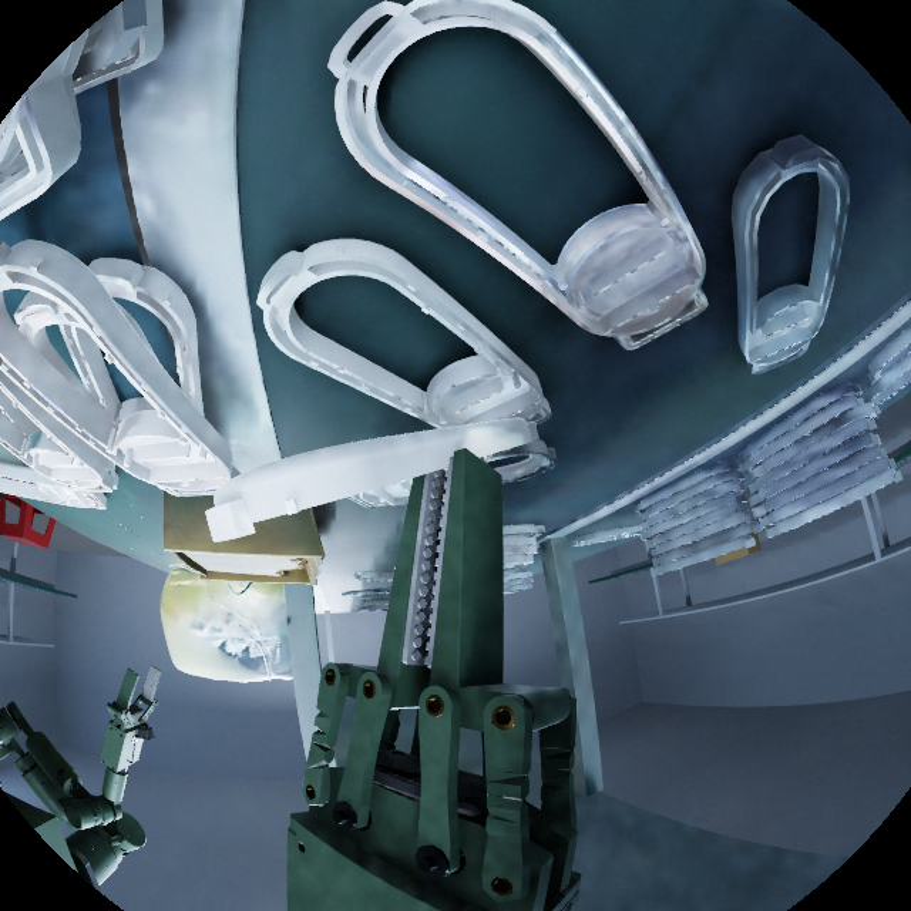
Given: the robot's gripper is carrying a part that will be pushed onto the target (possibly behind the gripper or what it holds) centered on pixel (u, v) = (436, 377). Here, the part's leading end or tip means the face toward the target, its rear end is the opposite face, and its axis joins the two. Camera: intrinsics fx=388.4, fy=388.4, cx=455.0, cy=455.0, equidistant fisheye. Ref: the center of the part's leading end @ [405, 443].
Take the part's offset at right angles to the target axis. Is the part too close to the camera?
Yes.

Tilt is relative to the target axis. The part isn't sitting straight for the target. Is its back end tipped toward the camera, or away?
Away
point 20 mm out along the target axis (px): [441, 413]
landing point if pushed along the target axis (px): [400, 375]
